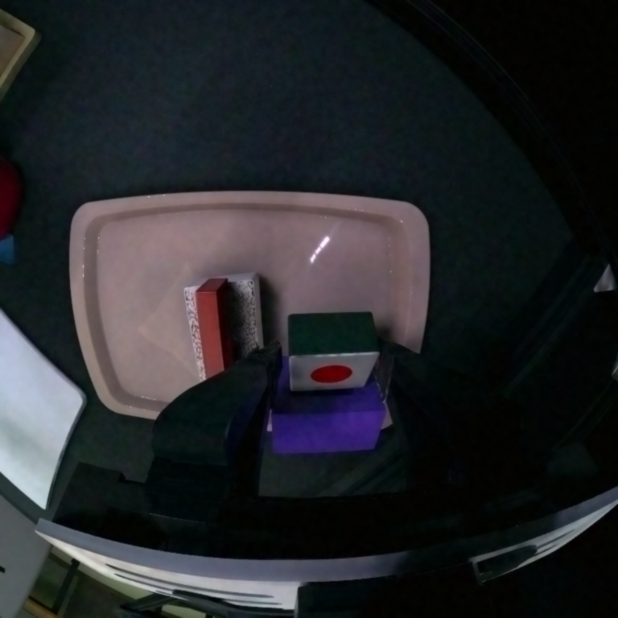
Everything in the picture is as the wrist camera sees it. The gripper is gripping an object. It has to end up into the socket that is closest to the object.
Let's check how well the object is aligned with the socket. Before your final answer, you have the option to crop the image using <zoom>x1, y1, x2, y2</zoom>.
<zoom>250, 270, 400, 420</zoom>
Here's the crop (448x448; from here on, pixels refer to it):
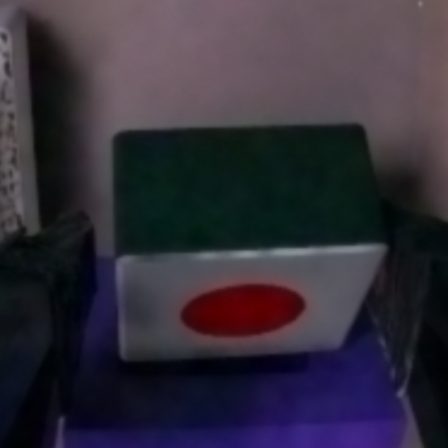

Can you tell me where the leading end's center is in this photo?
(227, 304)

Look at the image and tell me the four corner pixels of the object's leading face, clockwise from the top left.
(116, 257), (325, 246), (342, 351), (120, 364)

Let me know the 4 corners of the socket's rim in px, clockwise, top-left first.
(114, 290), (322, 287), (346, 370), (117, 376)

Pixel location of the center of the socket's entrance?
(226, 330)

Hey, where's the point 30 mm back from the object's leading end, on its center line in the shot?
(239, 211)

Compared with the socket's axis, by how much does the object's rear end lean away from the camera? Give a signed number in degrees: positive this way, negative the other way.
-22

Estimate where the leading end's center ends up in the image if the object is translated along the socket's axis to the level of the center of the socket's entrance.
(224, 328)

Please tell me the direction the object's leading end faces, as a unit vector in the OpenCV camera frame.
[-0.01, 0.61, 0.79]

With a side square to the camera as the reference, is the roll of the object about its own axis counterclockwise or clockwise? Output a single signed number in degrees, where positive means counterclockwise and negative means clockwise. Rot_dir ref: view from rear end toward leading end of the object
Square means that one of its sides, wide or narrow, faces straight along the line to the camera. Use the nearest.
12

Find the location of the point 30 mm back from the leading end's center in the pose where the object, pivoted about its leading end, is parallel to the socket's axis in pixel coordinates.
(243, 155)

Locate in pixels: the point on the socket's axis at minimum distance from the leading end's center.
(229, 305)

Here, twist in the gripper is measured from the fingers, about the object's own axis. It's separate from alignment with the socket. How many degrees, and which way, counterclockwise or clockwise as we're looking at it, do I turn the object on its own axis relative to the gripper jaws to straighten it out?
3 degrees clockwise

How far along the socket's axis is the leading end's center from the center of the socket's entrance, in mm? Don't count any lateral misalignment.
5.7 mm

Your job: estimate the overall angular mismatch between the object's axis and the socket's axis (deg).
22°
